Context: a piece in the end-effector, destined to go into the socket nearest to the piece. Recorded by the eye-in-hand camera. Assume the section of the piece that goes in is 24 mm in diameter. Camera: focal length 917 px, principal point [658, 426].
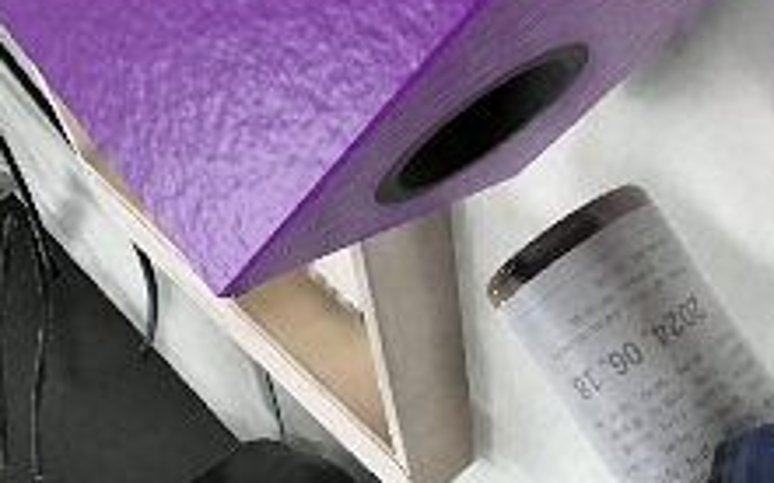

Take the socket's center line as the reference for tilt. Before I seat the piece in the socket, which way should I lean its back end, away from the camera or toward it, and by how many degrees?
Away from the camera, by 3 degrees.
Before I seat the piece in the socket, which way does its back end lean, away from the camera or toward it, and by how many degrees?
Toward the camera, by 3 degrees.
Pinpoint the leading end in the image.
[559, 233]
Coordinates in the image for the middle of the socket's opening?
[484, 127]
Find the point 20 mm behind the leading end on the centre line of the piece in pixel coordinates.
[651, 366]
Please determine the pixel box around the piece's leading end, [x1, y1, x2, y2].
[481, 177, 636, 288]
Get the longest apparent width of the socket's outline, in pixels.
213 px
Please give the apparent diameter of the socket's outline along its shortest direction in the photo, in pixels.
48 px
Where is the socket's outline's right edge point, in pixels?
[570, 64]
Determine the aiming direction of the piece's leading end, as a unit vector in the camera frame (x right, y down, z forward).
[-0.57, -0.82, -0.10]
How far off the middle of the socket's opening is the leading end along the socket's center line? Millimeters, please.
14.9 mm
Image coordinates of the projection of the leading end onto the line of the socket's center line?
[558, 232]
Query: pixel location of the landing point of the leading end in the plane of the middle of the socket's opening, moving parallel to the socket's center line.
[486, 131]
